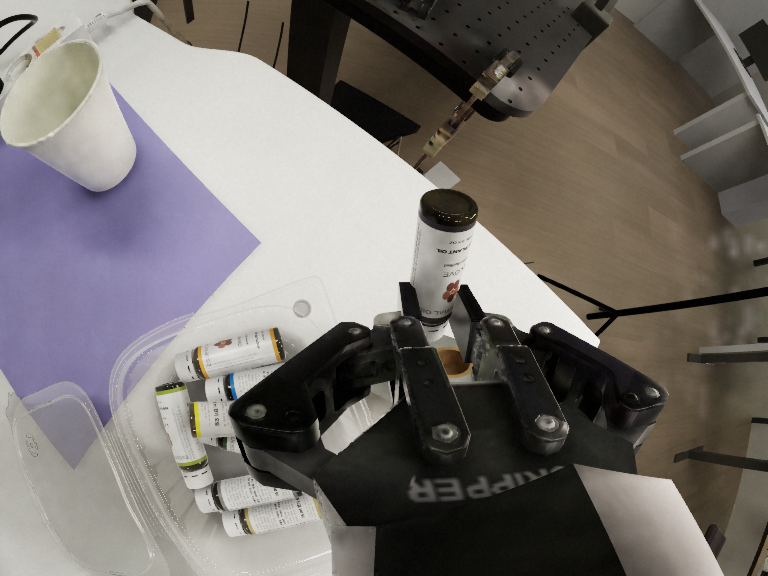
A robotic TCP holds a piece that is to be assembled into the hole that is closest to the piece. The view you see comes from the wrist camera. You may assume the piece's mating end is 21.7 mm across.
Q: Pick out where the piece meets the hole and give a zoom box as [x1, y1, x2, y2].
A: [280, 190, 530, 440]
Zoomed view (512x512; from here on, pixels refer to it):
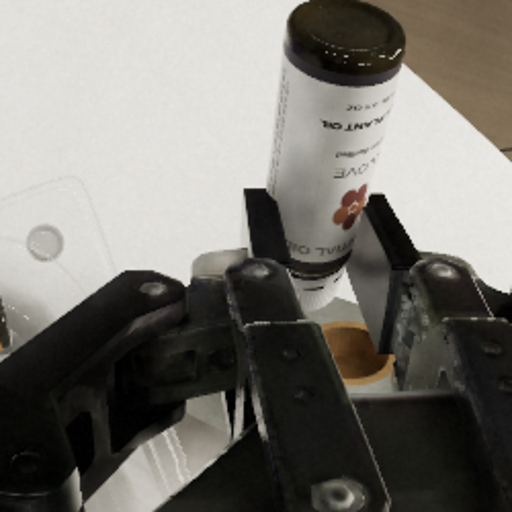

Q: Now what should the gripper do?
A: Swing the piece's back end 6.9 deg left and 18.2 deg away from the camera, pivoting on its leading end. Shift the piece 14.8 mm right and 5.4 mm away from the camera. Then slide it straight in.

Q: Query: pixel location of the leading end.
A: (299, 280)

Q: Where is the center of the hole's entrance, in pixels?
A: (347, 351)

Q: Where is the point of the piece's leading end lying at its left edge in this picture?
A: (259, 275)

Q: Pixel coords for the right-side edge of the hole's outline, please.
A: (389, 353)

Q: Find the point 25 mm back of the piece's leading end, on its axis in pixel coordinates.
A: (312, 216)

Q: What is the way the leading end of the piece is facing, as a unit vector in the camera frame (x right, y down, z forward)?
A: [-0.04, 0.70, 0.71]

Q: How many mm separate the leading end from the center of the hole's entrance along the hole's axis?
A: 27.3 mm

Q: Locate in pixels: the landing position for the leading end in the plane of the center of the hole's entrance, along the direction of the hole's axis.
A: (296, 360)

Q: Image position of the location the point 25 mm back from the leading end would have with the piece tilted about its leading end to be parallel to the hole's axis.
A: (301, 196)
